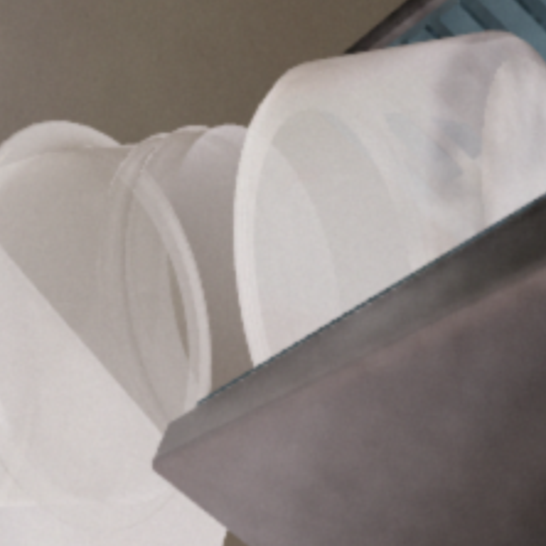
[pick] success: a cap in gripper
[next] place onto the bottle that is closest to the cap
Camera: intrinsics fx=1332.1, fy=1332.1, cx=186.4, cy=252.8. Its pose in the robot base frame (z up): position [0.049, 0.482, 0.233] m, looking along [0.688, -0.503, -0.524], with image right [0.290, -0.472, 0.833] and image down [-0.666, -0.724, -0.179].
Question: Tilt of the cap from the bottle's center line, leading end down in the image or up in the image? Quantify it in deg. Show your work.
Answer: Leading end at (344, 287)
10 mm back along its center line: (444, 271)
If it were straight, that would be at (444, 268)
The difference has a component of 2.8 px down in the image
At about 11.15 px/mm, that's 2.8 / 11.15 = 0.3 mm
Its back end leans asin(0.3 / 10) = 2° that way, so its leading end points up in the image
Answer: up, 2°
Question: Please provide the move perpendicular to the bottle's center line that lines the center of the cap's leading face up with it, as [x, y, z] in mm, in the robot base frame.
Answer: [-2.1, 3.1, 0.0]
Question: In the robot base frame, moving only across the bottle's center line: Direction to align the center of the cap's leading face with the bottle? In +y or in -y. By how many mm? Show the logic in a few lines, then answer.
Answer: Move down in the image ≈ -1.0 mm, along [-0.63, -0.78, 0.00]
Move away from the camera ≈ -3.6 mm, along [0.78, -0.63, 0.00]
y: -1.0 × -0.78 + -3.6 × -0.63 = 3.0 mm
Answer: +y, 3.0 mm
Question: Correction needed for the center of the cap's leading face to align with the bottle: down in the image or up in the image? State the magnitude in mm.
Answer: up, 1.0 mm
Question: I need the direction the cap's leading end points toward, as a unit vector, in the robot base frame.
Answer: [0.01, 0.02, -1.00]
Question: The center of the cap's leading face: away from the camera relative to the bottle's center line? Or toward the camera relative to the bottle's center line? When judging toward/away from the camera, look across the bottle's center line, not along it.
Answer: away
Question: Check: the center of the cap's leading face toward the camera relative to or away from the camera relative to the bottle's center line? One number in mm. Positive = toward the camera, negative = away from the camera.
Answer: -3.6
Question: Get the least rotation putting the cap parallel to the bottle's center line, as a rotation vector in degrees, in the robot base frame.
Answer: [-1, 1, 0]
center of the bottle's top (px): (235, 296)
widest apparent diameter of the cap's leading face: 455 px
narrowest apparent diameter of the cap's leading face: 195 px
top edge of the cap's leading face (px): (307, 65)
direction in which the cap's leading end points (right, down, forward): [-0.84, 0.15, 0.52]
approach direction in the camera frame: [-0.83, 0.18, 0.52]
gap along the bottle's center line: 9.6 mm
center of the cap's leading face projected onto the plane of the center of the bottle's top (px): (256, 303)
